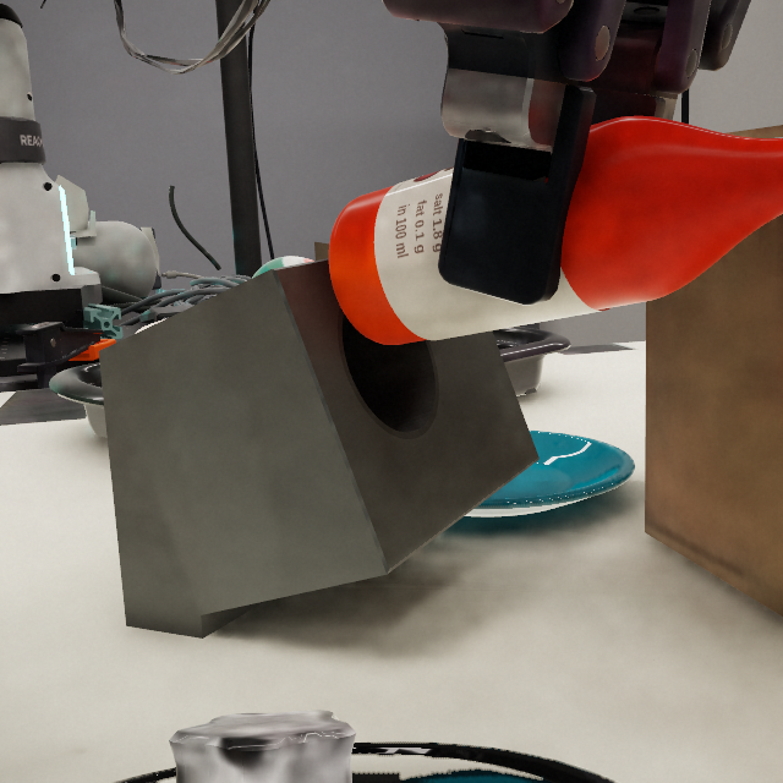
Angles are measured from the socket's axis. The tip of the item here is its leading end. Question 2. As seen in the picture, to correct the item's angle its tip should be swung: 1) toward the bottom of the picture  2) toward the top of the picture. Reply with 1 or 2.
1
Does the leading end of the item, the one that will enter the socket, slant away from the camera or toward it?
away
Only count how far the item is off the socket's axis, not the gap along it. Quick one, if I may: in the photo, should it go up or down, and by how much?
Down, 19.4 mm
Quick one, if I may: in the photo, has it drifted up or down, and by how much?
Up, 19.4 mm
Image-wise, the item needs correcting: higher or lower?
Lower
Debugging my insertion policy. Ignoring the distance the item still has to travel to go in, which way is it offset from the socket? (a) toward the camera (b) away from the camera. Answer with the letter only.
a
